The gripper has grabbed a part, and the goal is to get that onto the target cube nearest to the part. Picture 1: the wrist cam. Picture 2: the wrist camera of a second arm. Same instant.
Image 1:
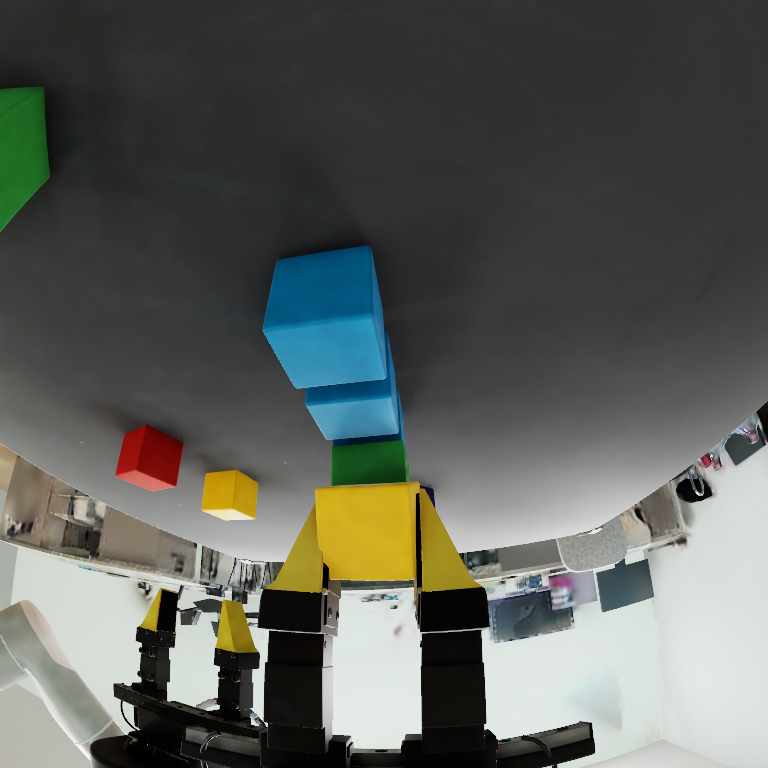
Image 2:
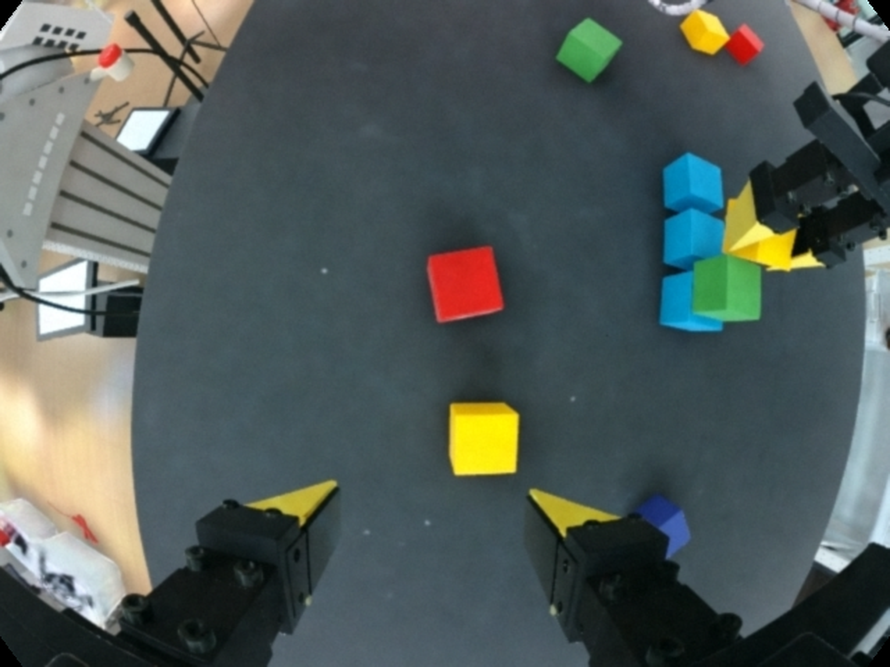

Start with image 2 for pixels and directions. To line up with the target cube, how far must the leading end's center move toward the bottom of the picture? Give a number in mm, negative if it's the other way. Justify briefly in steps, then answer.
Leading end at (742, 231), target cube at (709, 237)
Gap along the axis ≈ 24.8 mm
Pushed straight on, it lands at (714, 240)
Its miss has a component of 4.6 px toward the bottom of the picture
Scale that way ≈ 1.65 px/mm
Offset = 4.6 / 1.65 = 2.8 mm
So: -2.8

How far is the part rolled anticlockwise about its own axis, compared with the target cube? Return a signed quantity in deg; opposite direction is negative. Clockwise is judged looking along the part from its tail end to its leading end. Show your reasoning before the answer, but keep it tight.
Across its leading end, its midline runs from (738, 257) to (745, 205)
Matched to the target cube, that would run from (737, 256) to (747, 205)
So it's rolled about 5° anticlockwise
So: 5

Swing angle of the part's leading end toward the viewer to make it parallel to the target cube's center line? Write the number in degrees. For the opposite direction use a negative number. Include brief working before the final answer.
Leading end at (742, 231)
20 mm back along its center line: (766, 234)
If it were straight, that would be at (767, 223)
The difference has a component of 3.4 px toward the viewer
At about 0.94 px/mm, that's 3.4 / 0.94 = 3.6 mm
Its tail end leans asin(3.6 / 20) = 10° that way, so its leading end points away from the viewer
So: 10

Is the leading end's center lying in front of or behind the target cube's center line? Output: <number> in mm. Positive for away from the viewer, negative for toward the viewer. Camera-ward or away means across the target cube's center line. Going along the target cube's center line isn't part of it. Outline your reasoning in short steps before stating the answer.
Image 2: leading end at (742, 231), target cube at (709, 237)
Image 1: leading end at (371, 484), target cube at (355, 420)
Let g be the gap along the axis, d the offset away from image 2's camera, and s the offset downward in image 2
s ≈ 2.8 mm
In image 2 it looks 21.0 mm out along the axis: 0.73 g + 0.68 d - 0.01 s = 21.0
In image 1 it looks 21.8 mm out along the axis: 0.89 g - 0.29 d + 0.36 s = 21.8
Solving: g = 24.8 mm, d = 4.3 mm
So: 4.3
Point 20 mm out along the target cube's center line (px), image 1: (356, 472)
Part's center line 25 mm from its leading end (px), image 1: (375, 556)
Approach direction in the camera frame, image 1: [-0.05, -0.84, 0.54]
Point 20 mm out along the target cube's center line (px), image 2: (731, 229)
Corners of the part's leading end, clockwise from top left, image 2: (727, 198), (762, 211), (755, 261), (721, 252)
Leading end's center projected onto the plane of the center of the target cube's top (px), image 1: (368, 420)
